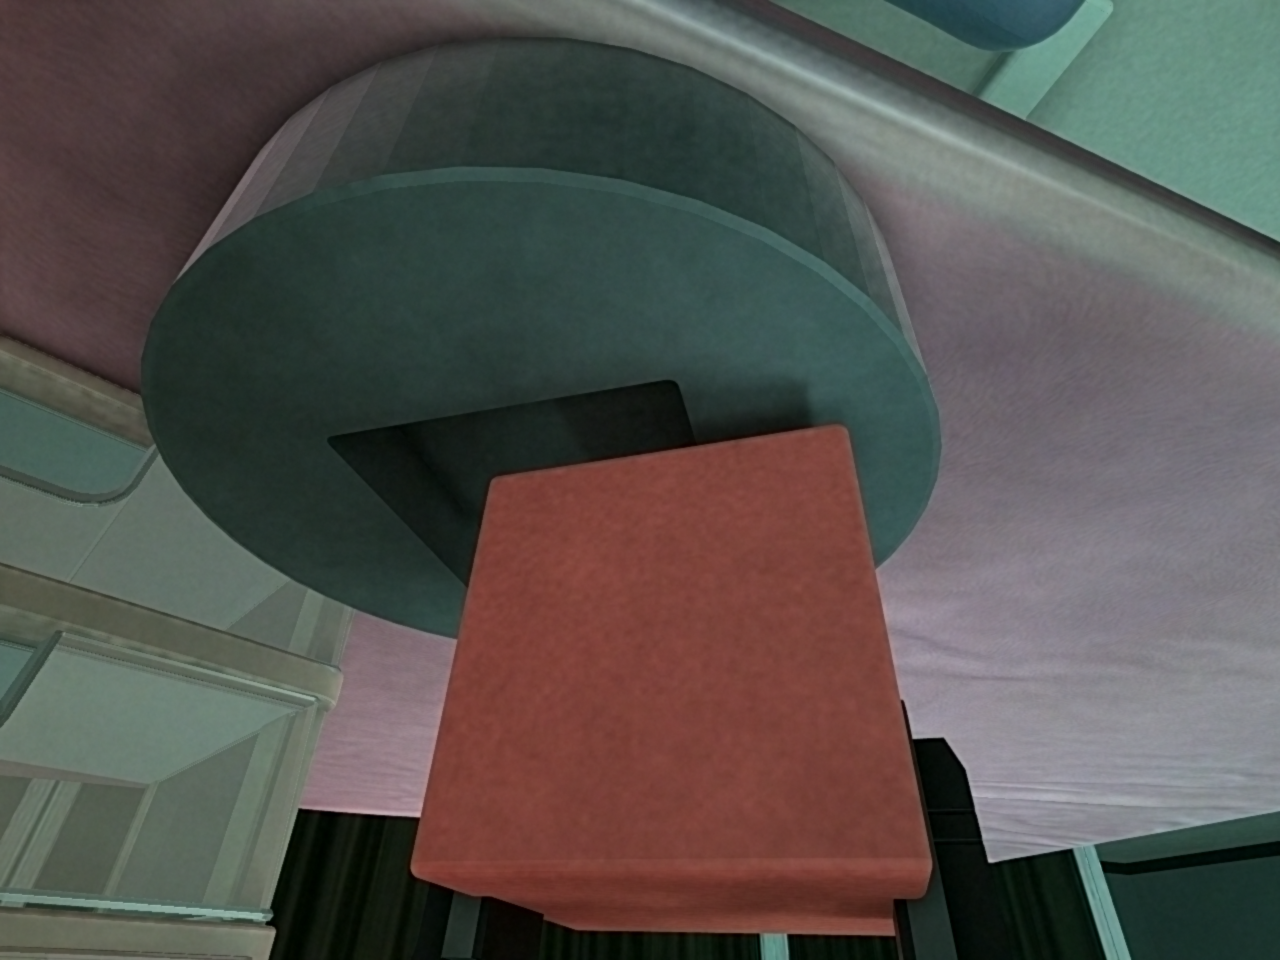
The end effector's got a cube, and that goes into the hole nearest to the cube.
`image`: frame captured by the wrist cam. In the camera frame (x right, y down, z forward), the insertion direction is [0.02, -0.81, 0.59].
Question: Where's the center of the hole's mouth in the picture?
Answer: (555, 514)
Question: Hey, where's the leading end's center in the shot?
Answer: (695, 546)
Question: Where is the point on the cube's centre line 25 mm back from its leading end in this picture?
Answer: (696, 651)
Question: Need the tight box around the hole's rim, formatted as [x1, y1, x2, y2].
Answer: [320, 377, 736, 600]
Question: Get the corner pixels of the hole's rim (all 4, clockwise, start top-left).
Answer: (320, 437), (676, 377), (736, 574), (479, 600)
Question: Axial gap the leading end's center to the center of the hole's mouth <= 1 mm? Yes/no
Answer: No
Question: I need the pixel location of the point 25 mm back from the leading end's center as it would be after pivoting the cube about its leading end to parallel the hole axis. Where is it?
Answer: (698, 652)
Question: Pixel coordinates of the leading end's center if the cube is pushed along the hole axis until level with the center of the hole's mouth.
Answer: (694, 510)
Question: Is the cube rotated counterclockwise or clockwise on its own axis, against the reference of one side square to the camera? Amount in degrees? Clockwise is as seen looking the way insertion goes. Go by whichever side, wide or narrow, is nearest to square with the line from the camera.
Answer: 12° counterclockwise
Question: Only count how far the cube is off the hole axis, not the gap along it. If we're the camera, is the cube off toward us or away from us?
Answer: toward us
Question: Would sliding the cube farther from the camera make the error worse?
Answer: No
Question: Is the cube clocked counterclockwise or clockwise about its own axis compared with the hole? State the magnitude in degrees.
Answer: 1° counterclockwise
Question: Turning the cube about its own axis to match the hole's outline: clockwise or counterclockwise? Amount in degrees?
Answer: 1° clockwise
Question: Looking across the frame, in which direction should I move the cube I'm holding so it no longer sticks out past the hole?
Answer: To the left.
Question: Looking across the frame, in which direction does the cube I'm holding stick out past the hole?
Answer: To the right.
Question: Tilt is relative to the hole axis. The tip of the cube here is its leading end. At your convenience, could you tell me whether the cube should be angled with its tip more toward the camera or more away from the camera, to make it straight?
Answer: Toward
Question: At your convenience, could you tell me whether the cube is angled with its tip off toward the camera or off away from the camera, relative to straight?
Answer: Away
